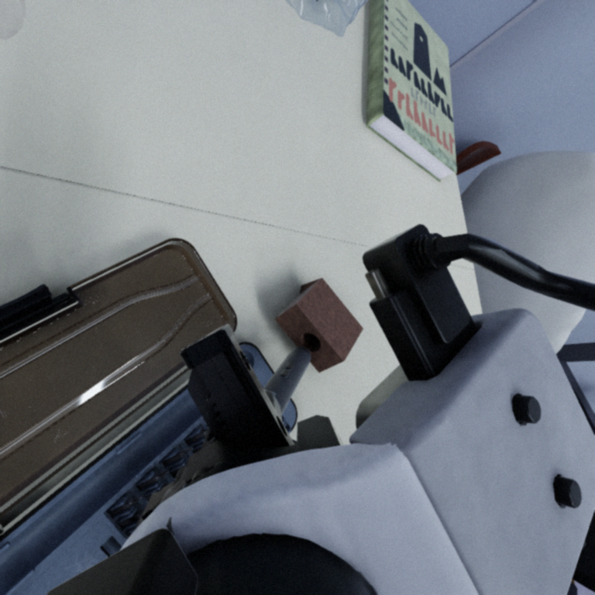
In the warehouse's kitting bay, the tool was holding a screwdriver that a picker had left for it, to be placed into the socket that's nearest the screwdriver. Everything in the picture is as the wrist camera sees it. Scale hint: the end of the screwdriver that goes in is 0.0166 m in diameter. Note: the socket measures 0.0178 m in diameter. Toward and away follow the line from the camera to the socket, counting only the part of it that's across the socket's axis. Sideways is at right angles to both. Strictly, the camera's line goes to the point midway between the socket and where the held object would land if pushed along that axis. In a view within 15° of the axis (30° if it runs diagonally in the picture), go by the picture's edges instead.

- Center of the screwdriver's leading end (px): [306, 346]
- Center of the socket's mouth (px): [310, 342]
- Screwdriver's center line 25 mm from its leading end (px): [299, 358]
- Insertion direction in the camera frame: [0.45, -0.45, 0.77]
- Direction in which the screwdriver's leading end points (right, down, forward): [0.25, -0.21, 0.95]
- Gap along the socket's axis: 1.9 mm
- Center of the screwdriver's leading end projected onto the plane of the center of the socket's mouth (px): [307, 345]
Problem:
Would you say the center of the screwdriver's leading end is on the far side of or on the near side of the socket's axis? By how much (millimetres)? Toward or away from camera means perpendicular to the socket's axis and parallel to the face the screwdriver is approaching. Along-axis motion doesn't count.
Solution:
4.5 mm to the far side
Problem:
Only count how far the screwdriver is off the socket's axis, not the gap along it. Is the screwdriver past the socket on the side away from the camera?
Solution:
Yes
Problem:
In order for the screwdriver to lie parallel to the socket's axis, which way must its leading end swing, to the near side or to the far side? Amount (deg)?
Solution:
21 deg to the near side
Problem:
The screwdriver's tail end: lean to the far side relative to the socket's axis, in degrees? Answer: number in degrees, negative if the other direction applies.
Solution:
-21
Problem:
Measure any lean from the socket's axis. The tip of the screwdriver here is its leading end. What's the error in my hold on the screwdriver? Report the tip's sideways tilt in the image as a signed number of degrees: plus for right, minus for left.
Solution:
-2°
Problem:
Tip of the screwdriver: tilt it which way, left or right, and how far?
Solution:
2° to the right
